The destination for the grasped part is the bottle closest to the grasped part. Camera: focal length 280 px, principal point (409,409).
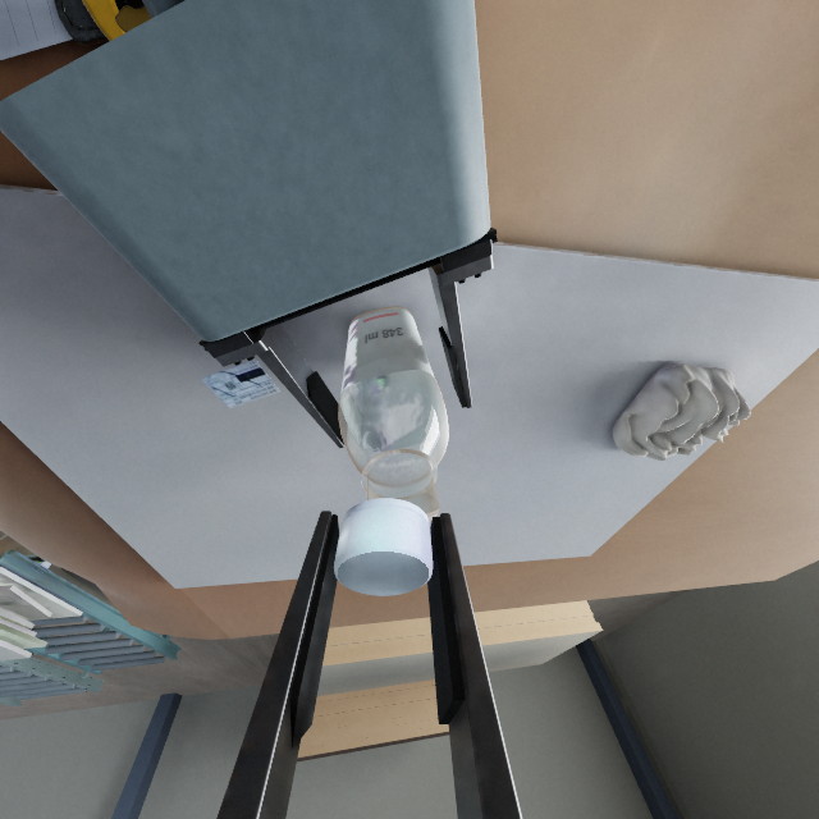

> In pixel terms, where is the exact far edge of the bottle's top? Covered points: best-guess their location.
(404,531)
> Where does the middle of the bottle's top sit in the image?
(404,512)
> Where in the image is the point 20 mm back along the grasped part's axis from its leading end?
(383,574)
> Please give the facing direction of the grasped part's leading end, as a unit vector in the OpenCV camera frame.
[-0.02, -0.57, 0.82]
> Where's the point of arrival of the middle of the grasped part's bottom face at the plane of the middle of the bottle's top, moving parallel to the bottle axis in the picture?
(385,513)
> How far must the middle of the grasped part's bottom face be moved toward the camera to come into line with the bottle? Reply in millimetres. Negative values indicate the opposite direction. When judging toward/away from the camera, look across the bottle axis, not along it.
-0.9
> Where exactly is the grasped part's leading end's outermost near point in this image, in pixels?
(383,497)
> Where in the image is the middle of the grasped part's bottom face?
(386,525)
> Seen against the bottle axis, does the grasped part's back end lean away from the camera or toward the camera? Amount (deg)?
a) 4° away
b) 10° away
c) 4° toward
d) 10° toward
c
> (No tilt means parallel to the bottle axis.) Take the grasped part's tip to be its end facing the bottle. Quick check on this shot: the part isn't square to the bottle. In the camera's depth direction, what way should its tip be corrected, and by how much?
Toward the camera, 4°
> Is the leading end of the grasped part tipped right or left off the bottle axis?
Right
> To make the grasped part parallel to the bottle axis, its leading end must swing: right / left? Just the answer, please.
Left
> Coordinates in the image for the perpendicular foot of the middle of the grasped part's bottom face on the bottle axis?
(405,524)
